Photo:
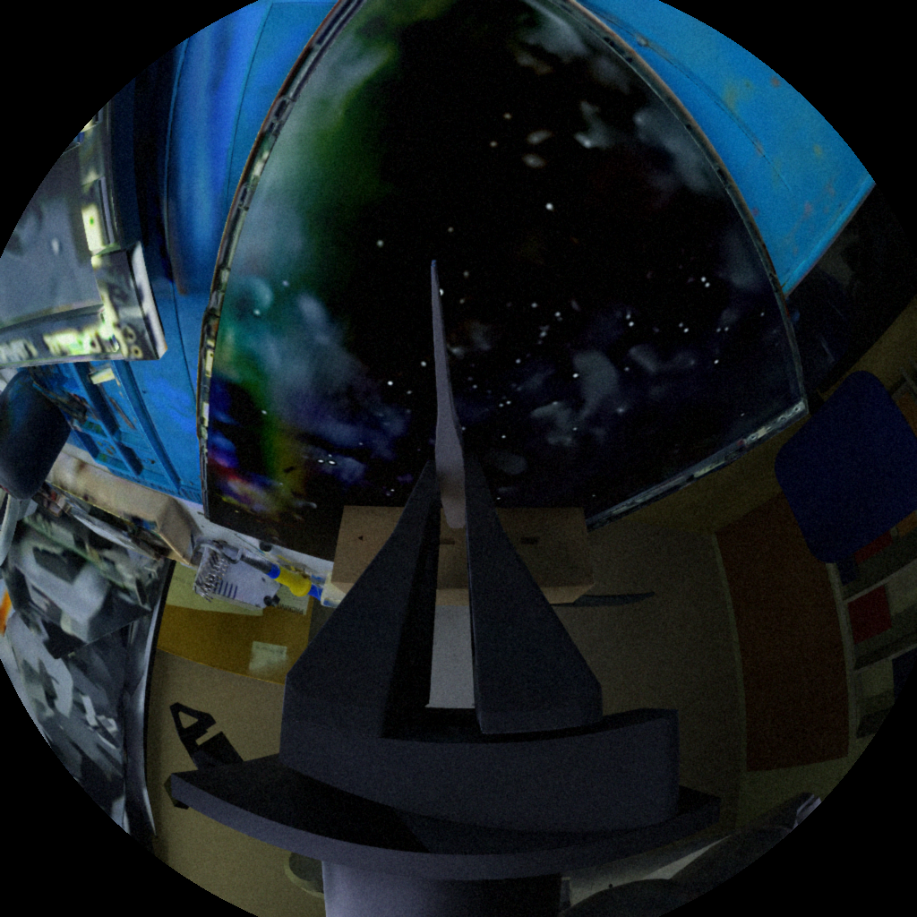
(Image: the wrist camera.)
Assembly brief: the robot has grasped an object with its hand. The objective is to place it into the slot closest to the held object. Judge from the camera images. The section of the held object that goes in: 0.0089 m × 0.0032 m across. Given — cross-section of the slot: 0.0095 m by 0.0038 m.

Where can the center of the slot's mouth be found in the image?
(444, 540)

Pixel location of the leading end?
(456, 525)

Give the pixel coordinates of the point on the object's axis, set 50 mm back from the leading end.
(451, 475)

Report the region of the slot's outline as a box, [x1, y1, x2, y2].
[434, 537, 454, 544]

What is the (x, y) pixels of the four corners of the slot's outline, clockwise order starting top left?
(434, 537), (454, 537), (454, 544), (434, 544)

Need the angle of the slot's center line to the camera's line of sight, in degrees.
22°

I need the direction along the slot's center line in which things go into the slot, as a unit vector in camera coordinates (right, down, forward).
[0.02, 0.58, 0.81]

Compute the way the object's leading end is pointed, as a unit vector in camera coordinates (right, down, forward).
[0.03, 0.49, 0.87]

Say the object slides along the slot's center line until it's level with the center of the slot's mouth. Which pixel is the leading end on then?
(457, 534)

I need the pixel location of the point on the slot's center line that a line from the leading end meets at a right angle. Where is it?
(443, 532)

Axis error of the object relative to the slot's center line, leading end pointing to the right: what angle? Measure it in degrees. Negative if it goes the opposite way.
1

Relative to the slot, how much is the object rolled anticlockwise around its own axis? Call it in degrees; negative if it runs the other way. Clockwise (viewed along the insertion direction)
0

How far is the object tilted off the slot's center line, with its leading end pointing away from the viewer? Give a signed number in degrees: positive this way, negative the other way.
6

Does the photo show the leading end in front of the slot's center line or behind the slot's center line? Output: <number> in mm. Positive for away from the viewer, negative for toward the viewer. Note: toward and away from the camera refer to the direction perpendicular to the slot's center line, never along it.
2.7

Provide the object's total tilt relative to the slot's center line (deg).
6°
